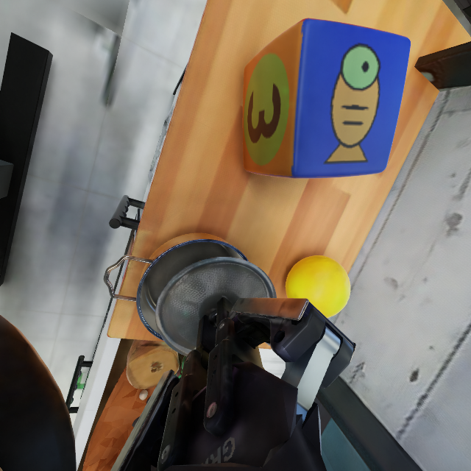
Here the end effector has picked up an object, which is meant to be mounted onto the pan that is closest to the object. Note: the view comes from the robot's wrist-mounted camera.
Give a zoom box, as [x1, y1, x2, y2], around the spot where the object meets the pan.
[80, 170, 310, 400]
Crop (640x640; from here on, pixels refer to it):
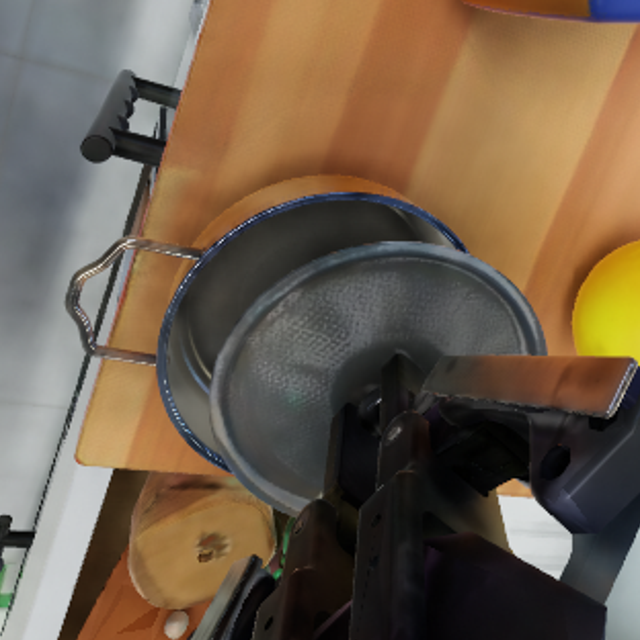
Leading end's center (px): (386, 391)
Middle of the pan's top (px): (335, 349)
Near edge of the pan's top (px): (271, 207)
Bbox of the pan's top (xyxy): [154, 192, 487, 488]
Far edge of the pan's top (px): (388, 465)
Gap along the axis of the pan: 12 mm
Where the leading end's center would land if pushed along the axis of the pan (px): (375, 369)
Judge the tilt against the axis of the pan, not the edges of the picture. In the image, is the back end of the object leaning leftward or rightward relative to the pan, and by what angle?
Leftward, 8°
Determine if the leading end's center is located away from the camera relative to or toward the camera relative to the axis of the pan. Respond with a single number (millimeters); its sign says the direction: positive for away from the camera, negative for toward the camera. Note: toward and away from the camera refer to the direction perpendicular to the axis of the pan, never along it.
13
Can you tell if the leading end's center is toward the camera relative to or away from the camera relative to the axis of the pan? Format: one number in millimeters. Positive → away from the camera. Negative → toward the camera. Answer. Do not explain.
13
